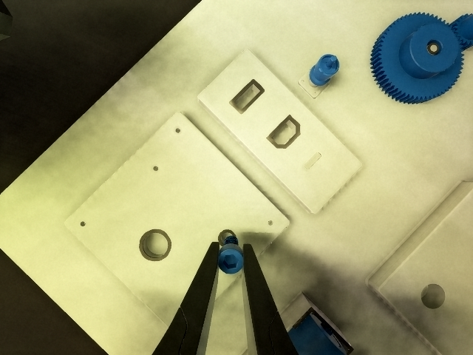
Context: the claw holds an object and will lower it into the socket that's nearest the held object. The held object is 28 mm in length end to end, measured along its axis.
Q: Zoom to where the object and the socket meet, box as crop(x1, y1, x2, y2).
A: crop(200, 180, 300, 280)
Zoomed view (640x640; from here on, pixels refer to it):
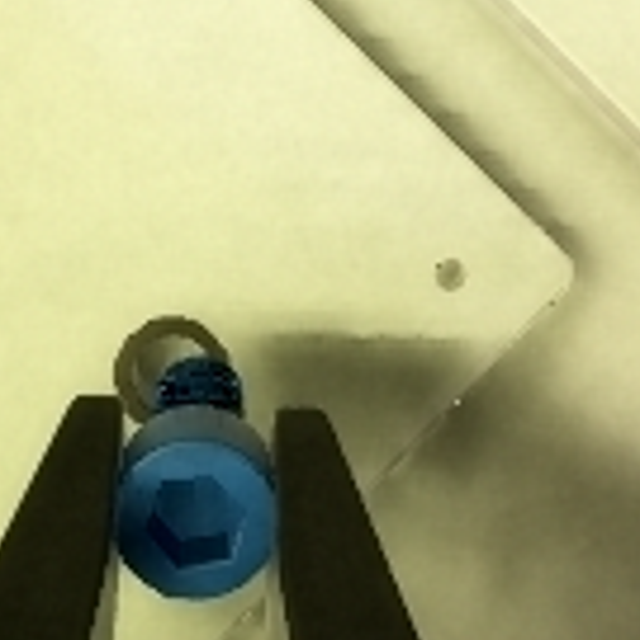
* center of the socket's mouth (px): (172, 376)
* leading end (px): (200, 395)
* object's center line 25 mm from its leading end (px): (195, 504)
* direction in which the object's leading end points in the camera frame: [-0.01, -0.07, 1.00]
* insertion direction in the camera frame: [-0.03, 0.02, 1.00]

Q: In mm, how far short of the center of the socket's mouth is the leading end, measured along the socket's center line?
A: Hard to tell when looking along the axis: probably 5 to 23 mm. A look from the side would help.
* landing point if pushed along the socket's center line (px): (198, 352)
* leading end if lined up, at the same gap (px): (170, 422)
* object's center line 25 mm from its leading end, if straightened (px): (202, 478)

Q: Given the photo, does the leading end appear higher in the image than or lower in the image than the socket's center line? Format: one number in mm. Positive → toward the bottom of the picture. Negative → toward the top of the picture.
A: -3

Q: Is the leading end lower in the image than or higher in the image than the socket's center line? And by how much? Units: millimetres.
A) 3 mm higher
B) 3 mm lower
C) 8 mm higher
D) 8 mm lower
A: A

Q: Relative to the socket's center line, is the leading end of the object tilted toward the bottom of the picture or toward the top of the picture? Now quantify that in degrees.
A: up, 5°

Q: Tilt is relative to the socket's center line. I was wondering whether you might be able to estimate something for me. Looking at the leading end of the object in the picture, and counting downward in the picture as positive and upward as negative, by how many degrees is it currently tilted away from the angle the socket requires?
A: -5°

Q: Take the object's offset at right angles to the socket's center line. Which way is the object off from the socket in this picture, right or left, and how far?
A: Right, 3 mm

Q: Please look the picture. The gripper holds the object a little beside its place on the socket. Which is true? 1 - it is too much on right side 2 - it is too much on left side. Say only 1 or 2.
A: 1
